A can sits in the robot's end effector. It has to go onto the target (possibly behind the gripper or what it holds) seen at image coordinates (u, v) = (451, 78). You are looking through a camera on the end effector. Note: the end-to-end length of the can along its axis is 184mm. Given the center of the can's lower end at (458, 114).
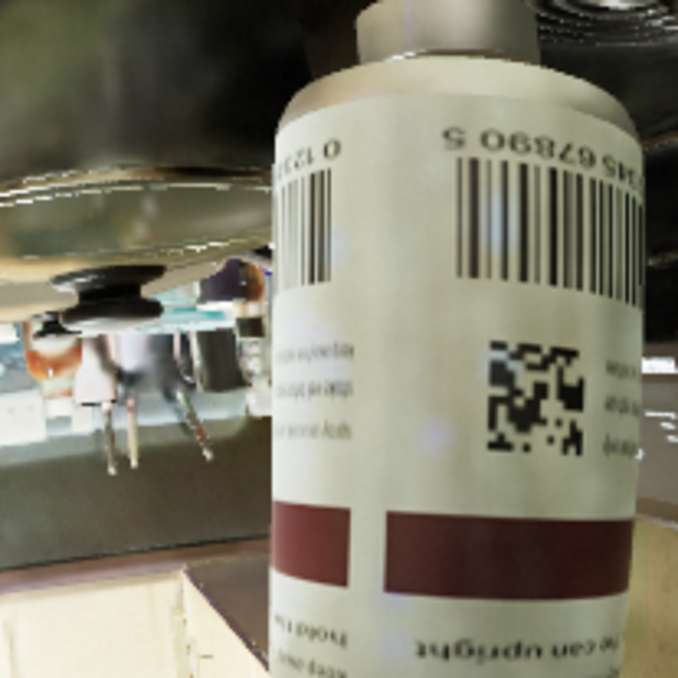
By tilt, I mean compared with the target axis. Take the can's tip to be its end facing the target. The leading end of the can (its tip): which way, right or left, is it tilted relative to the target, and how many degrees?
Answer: Right, 4°
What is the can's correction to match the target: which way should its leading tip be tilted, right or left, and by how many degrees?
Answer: Left, 4 degrees
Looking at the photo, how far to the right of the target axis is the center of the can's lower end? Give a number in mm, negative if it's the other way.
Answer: 0
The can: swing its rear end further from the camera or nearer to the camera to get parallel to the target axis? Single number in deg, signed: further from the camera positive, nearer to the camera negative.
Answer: +3
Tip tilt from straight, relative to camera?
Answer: 3° away from the camera.
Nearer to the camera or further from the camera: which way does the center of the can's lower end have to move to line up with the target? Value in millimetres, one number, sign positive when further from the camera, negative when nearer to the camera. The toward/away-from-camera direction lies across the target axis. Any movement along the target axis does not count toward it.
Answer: -2
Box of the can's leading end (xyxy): [285, 53, 632, 159]
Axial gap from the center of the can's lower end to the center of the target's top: 5 mm
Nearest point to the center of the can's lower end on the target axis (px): (455, 111)
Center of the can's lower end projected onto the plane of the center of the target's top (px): (455, 81)
